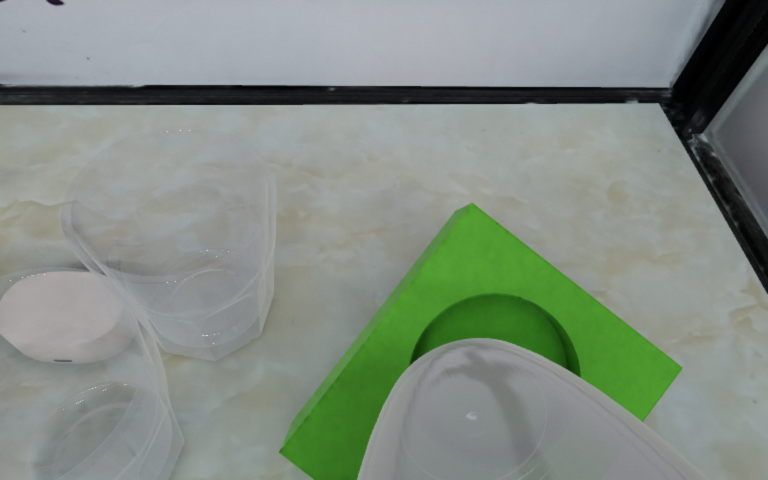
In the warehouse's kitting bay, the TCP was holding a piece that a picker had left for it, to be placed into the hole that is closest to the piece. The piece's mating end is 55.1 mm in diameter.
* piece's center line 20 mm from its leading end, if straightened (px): (489, 445)
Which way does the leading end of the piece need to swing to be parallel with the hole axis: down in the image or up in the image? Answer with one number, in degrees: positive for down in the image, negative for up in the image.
+16
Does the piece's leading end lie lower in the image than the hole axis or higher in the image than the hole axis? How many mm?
lower, 2.3 mm
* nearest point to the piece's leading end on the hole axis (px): (525, 410)
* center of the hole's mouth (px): (494, 380)
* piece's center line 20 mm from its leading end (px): (490, 468)
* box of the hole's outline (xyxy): [408, 293, 580, 468]
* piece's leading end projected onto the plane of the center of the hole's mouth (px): (452, 388)
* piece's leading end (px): (473, 419)
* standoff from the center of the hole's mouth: 35.1 mm
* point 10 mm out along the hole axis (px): (502, 387)
